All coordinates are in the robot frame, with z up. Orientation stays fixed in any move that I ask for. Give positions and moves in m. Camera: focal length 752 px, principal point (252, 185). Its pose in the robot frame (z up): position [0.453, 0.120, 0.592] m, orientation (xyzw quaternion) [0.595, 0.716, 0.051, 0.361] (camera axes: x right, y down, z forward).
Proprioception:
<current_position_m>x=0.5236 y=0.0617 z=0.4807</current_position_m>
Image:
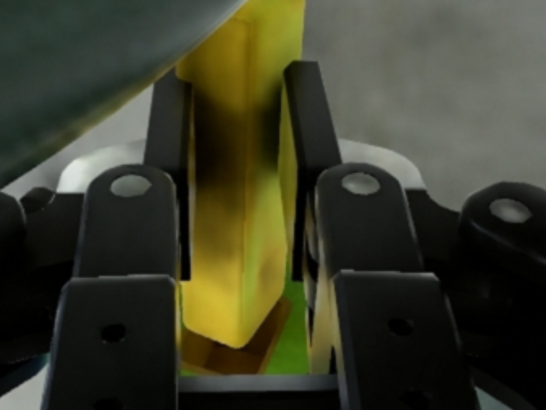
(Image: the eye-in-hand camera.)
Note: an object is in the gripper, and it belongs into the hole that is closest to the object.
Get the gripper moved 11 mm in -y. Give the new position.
x=0.5236 y=0.0507 z=0.4807
